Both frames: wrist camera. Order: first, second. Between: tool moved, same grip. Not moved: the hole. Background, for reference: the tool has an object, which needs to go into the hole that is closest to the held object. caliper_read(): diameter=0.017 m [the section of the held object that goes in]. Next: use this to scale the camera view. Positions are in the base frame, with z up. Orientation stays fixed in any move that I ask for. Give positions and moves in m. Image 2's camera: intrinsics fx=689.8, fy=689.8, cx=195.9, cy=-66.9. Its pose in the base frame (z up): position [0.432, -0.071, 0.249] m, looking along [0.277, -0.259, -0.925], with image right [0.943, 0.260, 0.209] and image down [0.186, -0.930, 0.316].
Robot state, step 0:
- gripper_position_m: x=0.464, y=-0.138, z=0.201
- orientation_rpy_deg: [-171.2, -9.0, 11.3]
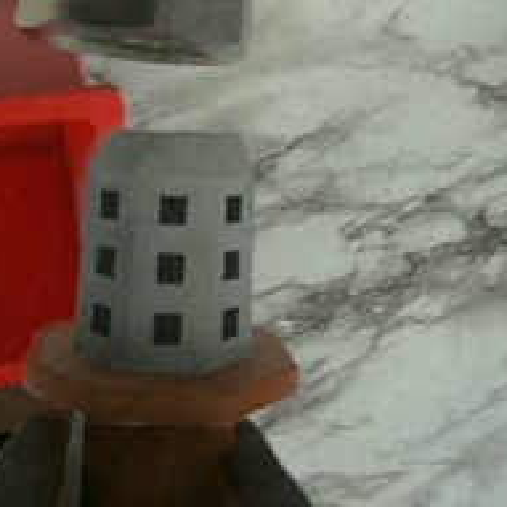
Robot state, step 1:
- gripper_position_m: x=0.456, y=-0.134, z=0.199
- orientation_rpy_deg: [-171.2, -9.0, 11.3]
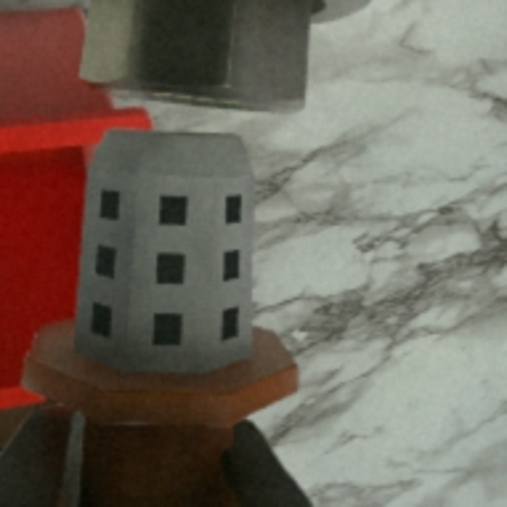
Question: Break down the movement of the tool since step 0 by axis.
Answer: x=-0.008, y=0.004, z=-0.002
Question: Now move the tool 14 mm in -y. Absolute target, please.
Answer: x=0.456, y=-0.148, z=0.199
